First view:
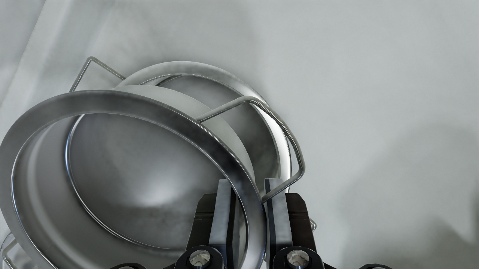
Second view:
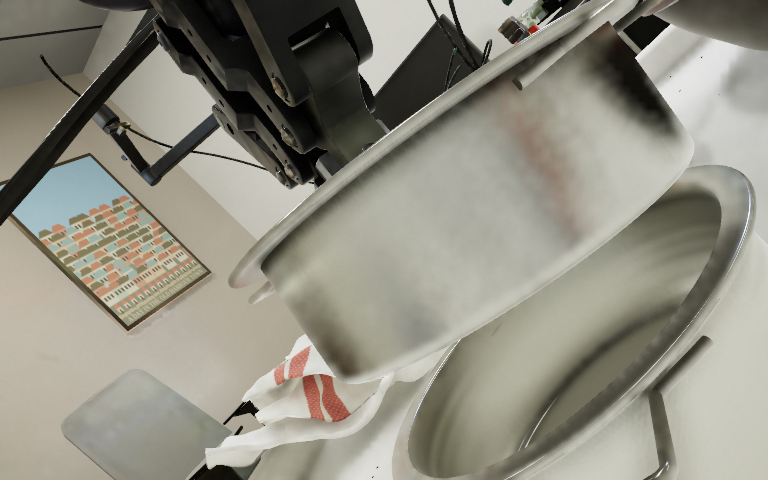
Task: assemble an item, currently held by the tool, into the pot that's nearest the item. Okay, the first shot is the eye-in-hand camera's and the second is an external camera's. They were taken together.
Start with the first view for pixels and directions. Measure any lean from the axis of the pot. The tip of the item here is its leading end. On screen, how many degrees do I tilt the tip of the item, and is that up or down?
11°, down

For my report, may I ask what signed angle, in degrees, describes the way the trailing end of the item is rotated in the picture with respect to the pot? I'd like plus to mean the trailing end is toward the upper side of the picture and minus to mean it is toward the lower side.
-11°

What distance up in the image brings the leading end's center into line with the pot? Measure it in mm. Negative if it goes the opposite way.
-1
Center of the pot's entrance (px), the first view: (186, 167)
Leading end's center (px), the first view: (157, 178)
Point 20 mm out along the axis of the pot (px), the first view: (171, 184)
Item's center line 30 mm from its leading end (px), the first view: (127, 224)
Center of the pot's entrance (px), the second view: (543, 318)
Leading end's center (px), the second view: (506, 266)
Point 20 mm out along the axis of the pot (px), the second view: (481, 256)
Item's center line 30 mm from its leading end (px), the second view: (425, 151)
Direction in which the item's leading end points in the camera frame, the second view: [0.57, 0.82, -0.02]
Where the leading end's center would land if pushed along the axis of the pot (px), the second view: (558, 318)
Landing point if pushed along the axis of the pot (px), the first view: (170, 166)

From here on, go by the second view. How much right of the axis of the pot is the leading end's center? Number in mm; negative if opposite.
2

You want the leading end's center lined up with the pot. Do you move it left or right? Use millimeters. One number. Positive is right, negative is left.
-2
